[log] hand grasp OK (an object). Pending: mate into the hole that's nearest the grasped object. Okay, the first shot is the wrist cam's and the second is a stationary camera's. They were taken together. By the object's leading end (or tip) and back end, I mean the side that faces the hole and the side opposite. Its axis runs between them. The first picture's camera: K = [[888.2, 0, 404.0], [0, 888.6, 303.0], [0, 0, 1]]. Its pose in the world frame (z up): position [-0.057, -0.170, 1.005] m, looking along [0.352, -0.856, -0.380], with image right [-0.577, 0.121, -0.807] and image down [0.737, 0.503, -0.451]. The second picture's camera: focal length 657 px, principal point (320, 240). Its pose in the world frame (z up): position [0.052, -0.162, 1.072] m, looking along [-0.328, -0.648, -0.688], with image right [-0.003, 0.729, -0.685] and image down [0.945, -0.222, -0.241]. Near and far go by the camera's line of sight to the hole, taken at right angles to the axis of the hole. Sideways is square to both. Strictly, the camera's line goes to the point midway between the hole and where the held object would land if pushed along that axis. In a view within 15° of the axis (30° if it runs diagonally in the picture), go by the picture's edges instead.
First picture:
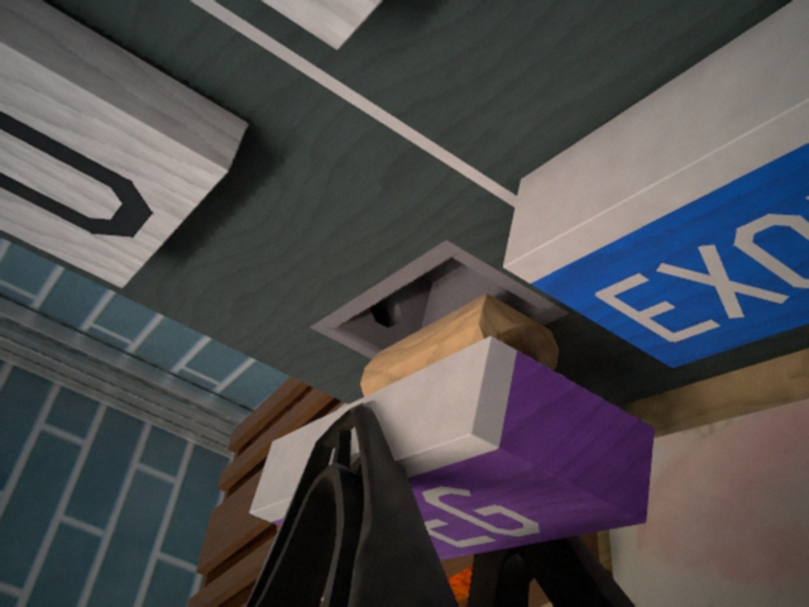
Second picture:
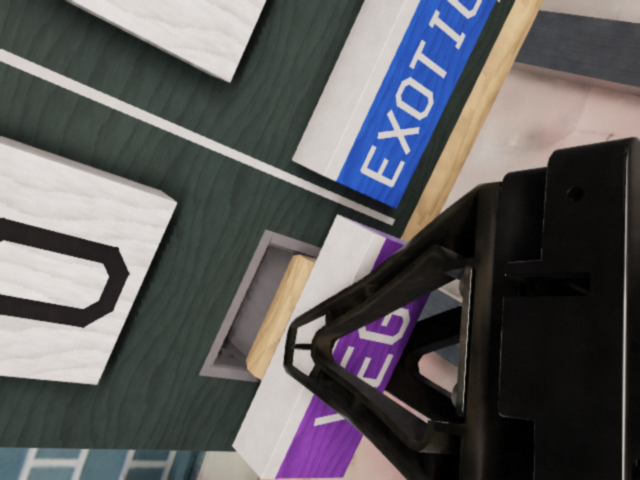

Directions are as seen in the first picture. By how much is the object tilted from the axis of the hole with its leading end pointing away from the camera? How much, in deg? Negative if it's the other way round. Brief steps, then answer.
If it were straight, the object would be seen about 62° from end-on
It's seen about 61° from end-on
Its back end leans 62 - 61 = 1° closer to the camera, so its leading end points farther from the camera
So: 1
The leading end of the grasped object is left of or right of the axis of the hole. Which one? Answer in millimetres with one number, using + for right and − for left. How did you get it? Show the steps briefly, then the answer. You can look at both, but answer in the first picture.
Leading end at (459, 342), hole at (429, 320)
Gap along the axis ≈ 2.2 mm
Pushed straight in, it lands at (461, 332)
Its miss has a component of 34.0 px right
Scale that way ≈ 5.11 px/mm
Offset = 34.0 / 5.11 = 6.7 mm
So: 6.7
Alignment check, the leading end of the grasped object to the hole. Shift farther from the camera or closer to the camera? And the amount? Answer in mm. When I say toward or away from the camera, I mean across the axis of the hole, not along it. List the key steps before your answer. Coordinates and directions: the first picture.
The first picture: leading end at (459, 342), hole at (429, 320)
The second picture: leading end at (286, 311), hole at (265, 310)
Let g be the gap along the axis, d the offset away from the first picture's camera, and s the offset to the right in the first picture
s ≈ 6.7 mm
In the first picture it looks 2.7 mm out along the axis: 0.88 g + 0.48 d - 0.01 s = 2.7
In the second picture it looks -3.9 mm across the axis (down is positive): 0.65 d - 0.76 s = -3.9
Solving: g = 2.1 mm, d = 1.8 mm
So: Closer, 1.8 mm
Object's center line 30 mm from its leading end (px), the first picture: (426, 485)
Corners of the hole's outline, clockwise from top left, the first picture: (333, 329), (450, 258), (539, 310), (411, 369)
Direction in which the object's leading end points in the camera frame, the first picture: [0.22, -0.83, 0.51]
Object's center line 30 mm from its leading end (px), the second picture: (344, 355)
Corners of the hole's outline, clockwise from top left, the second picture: (269, 244), (314, 258), (261, 371), (213, 365)
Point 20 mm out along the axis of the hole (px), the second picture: (301, 340)
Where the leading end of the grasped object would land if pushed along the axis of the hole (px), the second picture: (282, 308)
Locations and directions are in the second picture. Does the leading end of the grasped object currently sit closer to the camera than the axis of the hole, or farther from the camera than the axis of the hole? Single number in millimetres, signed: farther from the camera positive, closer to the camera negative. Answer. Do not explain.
5.7
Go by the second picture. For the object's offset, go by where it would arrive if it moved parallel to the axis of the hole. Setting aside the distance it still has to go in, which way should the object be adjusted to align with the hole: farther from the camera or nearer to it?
Nearer
